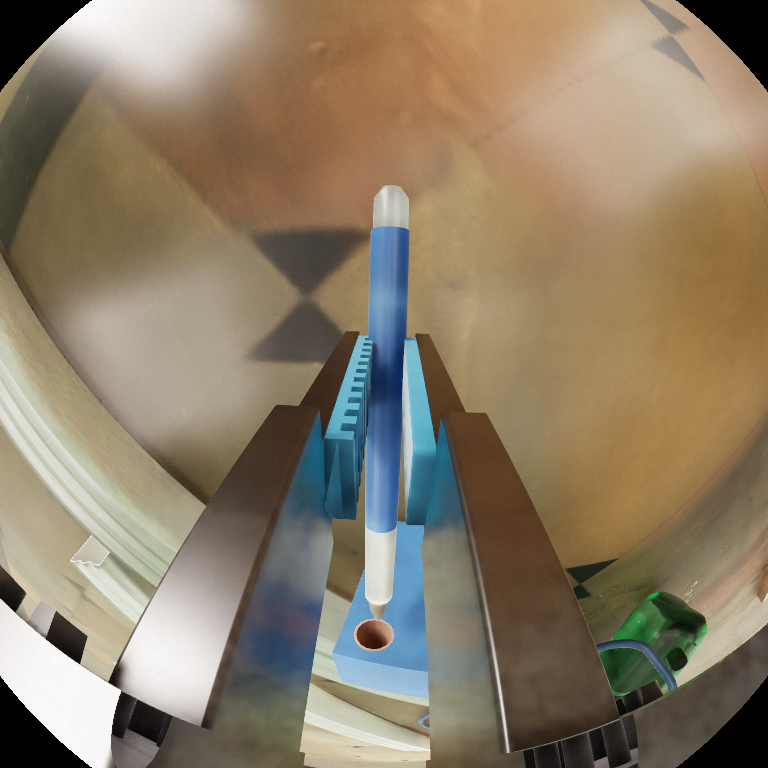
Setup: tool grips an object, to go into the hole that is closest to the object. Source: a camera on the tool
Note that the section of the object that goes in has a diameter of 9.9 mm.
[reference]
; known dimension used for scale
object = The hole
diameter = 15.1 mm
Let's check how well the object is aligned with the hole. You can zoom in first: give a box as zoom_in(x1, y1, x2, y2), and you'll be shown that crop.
zoom_in(330, 570, 430, 670)
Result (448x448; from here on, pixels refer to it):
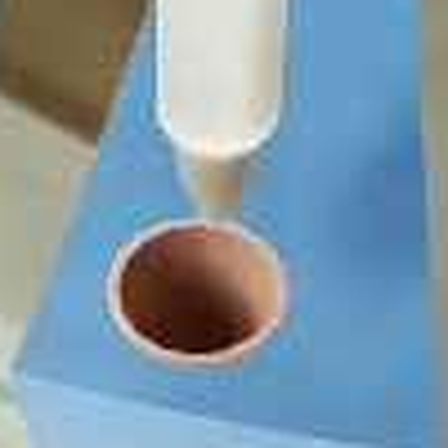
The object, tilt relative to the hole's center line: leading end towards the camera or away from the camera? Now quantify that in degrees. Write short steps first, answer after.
If it were straight, the object would be seen about 28° from end-on
It's seen about 36° from end-on
Its tail end leans 36 - 28 = 8° away from the camera, so its leading end points towards the camera
=> Towards, 8°
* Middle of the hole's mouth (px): [197, 288]
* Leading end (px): [214, 225]
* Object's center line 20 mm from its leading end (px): [218, 88]
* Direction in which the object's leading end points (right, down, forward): [-0.03, 0.97, 0.22]
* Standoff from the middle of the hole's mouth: 13.8 mm
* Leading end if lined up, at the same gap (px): [192, 226]
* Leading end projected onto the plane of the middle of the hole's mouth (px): [217, 287]
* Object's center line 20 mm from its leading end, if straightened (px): [209, 113]
